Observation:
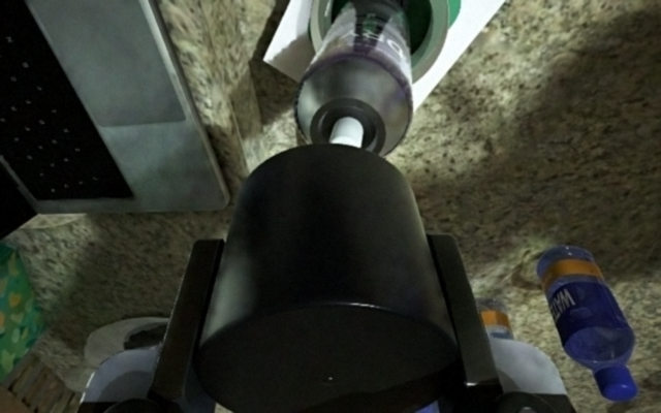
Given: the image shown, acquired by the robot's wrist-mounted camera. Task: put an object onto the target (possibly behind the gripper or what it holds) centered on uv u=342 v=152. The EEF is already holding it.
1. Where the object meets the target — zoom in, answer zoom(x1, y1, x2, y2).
zoom(180, 30, 480, 330)
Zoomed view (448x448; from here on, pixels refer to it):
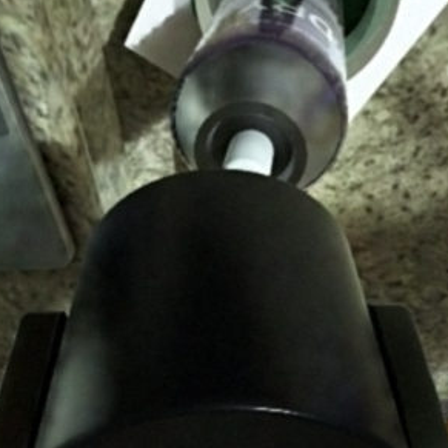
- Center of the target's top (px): (243, 183)
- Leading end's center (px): (218, 282)
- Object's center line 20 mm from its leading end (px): (219, 364)
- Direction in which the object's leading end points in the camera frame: [-0.02, -0.65, 0.76]
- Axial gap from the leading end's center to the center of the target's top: 37.8 mm
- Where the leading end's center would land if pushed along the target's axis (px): (242, 182)
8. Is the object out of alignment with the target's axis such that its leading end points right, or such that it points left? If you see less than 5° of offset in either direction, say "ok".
Left
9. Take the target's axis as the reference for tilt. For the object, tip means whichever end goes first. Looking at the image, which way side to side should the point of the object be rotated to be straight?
Right
